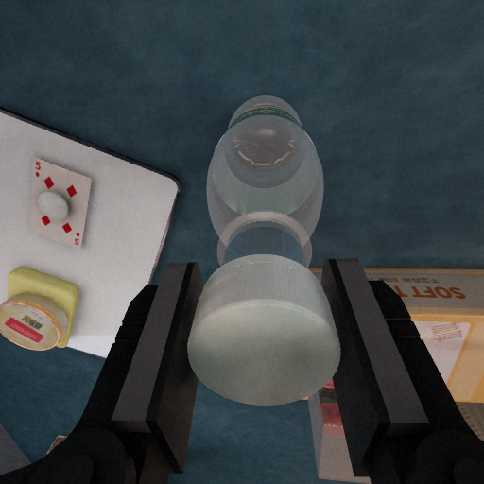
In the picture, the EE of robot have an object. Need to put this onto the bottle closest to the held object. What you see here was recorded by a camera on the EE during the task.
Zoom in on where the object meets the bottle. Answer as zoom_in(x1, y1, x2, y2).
zoom_in(160, 170, 350, 360)
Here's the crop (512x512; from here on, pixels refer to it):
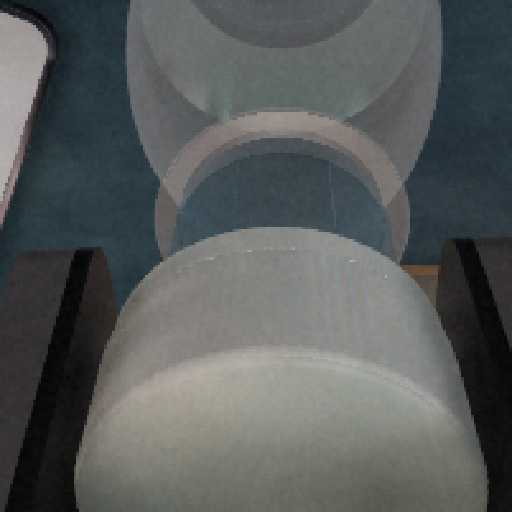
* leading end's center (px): (276, 365)
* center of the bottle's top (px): (281, 315)
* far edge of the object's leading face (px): (276, 481)
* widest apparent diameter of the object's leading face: 335 px
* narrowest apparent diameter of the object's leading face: 255 px
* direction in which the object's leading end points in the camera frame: [0.05, -0.50, 0.87]
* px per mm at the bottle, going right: 9.6
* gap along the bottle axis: 11 mm
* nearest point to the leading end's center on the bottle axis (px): (281, 389)
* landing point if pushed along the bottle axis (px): (277, 292)
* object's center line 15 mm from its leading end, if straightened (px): (276, 498)
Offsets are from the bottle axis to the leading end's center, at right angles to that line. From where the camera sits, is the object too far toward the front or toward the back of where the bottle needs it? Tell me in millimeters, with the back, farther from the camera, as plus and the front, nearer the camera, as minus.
-3 mm
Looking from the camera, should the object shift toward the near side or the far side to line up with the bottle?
Far side
